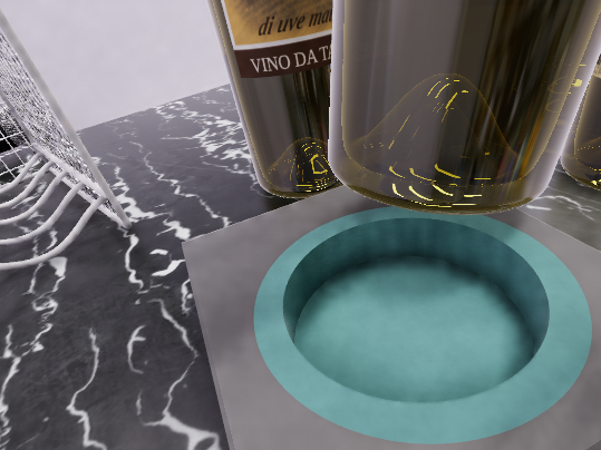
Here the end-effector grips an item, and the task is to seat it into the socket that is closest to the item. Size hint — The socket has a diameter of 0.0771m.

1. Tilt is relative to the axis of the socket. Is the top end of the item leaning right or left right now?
Right
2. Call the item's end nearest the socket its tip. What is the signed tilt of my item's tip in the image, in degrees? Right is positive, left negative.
-8°
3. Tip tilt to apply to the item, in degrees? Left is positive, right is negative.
-8°
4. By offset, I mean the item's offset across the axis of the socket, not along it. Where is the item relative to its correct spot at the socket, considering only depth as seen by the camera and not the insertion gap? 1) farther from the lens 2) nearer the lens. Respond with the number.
1
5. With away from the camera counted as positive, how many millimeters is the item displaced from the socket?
46.2 mm
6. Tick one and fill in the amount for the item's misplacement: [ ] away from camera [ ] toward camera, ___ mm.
Away from camera, 46.2 mm
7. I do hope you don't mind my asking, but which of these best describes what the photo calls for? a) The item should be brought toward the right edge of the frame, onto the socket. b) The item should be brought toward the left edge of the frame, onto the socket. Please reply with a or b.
b
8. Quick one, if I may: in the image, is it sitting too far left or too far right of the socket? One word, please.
right
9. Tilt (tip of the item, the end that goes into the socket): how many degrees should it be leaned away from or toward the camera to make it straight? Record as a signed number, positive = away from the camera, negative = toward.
7°
